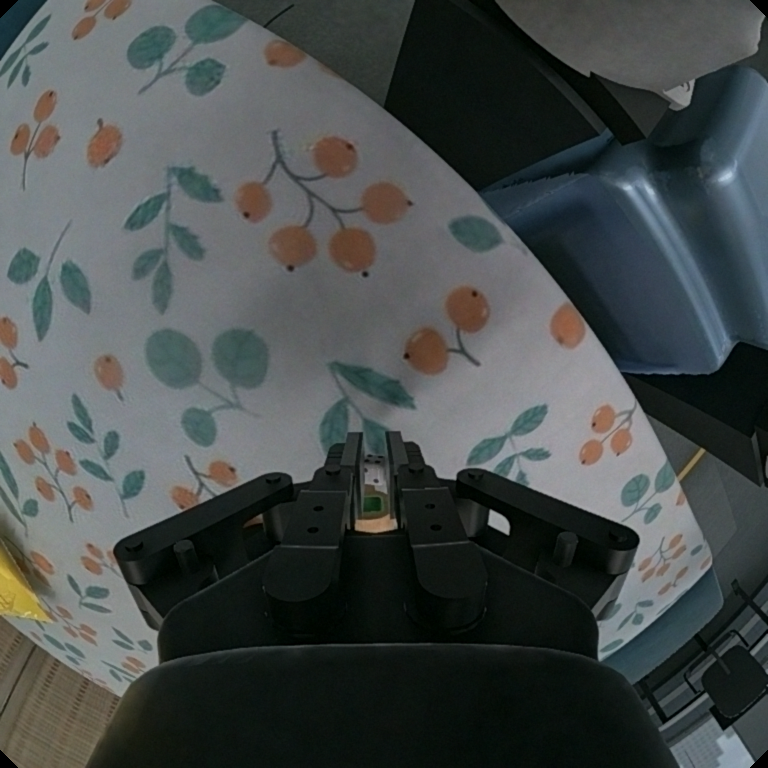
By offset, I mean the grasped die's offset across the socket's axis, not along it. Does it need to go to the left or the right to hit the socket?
left

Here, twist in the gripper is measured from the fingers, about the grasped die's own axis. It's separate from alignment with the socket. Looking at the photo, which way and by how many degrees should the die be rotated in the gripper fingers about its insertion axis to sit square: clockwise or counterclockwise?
counterclockwise, 16°

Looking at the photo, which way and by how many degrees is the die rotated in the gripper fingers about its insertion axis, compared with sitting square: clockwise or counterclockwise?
clockwise, 16°

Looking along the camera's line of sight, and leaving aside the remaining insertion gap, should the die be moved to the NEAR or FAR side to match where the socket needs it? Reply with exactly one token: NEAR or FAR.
FAR

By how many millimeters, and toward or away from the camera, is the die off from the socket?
2.2 mm toward the camera.

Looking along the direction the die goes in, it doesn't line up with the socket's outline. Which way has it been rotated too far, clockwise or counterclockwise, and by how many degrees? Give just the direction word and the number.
clockwise 20

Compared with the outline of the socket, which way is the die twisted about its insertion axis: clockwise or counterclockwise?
It's twisted clockwise.
